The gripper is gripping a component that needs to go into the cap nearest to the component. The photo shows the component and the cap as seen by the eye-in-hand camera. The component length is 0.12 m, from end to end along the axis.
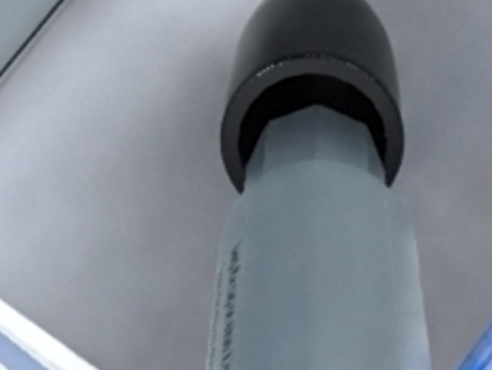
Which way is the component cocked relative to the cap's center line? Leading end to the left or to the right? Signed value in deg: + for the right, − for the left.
0
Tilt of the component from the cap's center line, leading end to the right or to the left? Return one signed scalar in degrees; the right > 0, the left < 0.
0
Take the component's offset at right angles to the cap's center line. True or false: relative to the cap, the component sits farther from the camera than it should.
True
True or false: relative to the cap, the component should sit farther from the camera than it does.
False
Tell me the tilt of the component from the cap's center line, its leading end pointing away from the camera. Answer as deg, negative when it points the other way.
1
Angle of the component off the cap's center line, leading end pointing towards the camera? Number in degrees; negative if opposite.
-1
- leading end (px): (315, 170)
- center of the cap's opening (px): (312, 143)
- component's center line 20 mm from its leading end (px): (315, 232)
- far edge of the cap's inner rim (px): (310, 213)
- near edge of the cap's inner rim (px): (314, 72)
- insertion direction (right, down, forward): [0.04, -0.38, 0.92]
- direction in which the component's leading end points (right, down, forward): [0.03, -0.37, 0.93]
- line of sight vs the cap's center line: 20 degrees
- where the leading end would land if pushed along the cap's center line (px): (315, 165)
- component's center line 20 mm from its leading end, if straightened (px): (313, 235)
